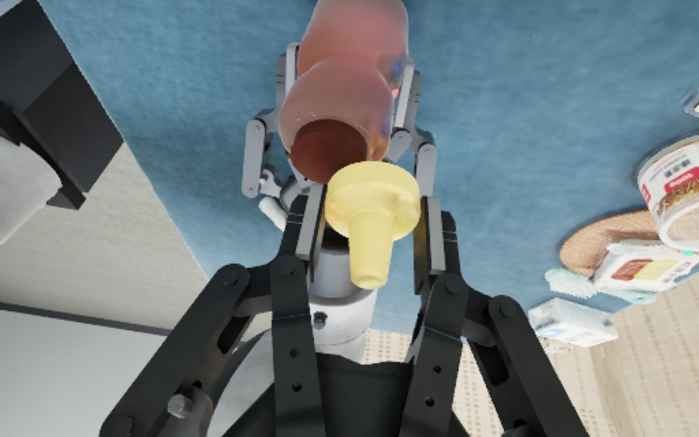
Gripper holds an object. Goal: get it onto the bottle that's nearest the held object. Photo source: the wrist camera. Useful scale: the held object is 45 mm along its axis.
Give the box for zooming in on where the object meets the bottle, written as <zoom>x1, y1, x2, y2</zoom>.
<zoom>120, 107, 450, 437</zoom>
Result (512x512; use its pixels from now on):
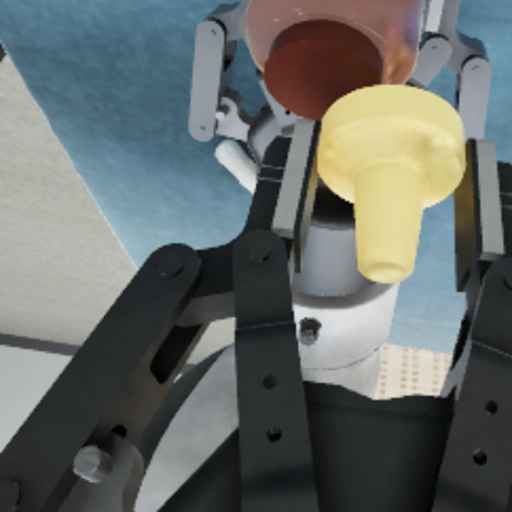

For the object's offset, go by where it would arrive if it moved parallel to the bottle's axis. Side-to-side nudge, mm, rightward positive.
-23.4 mm

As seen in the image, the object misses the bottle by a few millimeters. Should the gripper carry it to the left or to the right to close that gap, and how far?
To the left, 23.4 mm

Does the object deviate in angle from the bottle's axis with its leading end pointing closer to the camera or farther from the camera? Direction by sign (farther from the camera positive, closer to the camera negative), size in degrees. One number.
+1.4

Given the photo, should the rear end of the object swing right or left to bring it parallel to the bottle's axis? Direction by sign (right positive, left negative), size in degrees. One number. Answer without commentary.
-2.9

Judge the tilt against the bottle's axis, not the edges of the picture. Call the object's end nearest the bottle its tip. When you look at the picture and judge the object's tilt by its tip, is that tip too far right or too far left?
The tip is too far left.
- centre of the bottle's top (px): (321, 85)
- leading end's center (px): (391, 134)
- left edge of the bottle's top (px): (262, 74)
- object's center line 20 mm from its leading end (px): (388, 191)
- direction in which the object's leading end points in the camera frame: [0.08, -0.81, 0.58]
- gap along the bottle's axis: 14.6 mm
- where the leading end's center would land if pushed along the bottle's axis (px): (396, 98)
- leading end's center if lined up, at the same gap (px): (313, 121)
